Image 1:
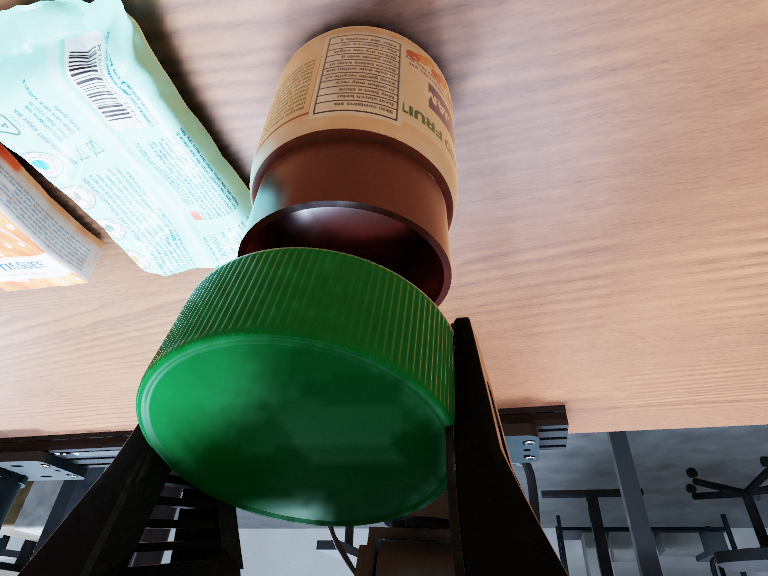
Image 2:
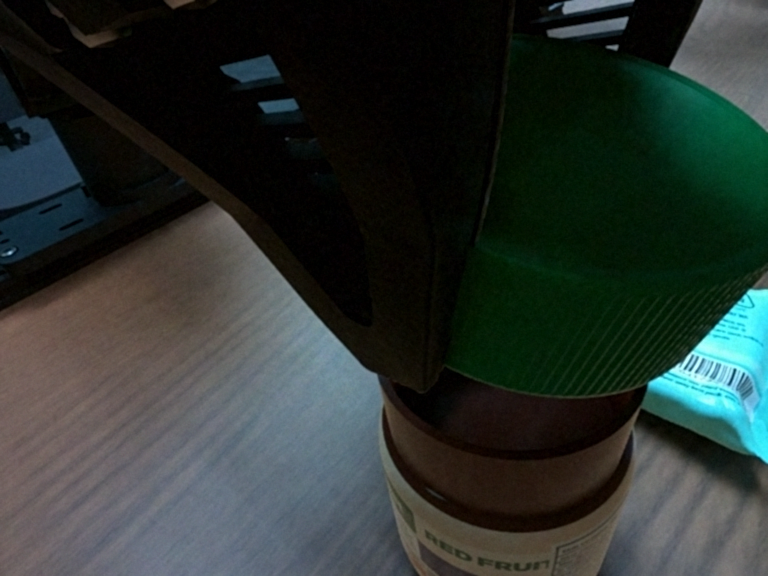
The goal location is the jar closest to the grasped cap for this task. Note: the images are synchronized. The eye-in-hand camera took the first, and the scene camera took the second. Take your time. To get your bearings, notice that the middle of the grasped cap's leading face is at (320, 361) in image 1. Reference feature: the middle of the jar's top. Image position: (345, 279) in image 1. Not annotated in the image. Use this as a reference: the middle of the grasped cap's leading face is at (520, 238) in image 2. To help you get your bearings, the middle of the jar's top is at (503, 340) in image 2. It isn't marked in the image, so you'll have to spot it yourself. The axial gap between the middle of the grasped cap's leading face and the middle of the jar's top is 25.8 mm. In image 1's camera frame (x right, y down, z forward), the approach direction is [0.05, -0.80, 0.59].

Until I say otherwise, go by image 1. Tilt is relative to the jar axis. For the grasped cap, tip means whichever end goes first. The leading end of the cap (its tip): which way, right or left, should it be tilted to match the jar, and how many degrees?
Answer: Left, 5°
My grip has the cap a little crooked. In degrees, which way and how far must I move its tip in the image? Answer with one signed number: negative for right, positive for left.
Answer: 5°
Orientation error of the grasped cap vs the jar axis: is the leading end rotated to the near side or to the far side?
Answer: far side
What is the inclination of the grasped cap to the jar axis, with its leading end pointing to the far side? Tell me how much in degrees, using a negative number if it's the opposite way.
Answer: 14
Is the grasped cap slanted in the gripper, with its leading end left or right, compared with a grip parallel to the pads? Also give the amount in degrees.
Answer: 1 deg left
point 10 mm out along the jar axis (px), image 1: (341, 309)
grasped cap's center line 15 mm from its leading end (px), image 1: (307, 412)
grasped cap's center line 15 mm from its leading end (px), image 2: (546, 173)
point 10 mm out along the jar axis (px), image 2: (504, 307)
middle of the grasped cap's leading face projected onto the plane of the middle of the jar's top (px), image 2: (514, 333)
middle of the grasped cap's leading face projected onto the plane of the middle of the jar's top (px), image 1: (332, 278)
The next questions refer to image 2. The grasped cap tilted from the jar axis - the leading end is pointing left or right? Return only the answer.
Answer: left
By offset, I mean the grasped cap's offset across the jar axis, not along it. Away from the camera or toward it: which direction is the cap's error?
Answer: Away from the camera.
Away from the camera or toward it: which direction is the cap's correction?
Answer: Toward the camera.
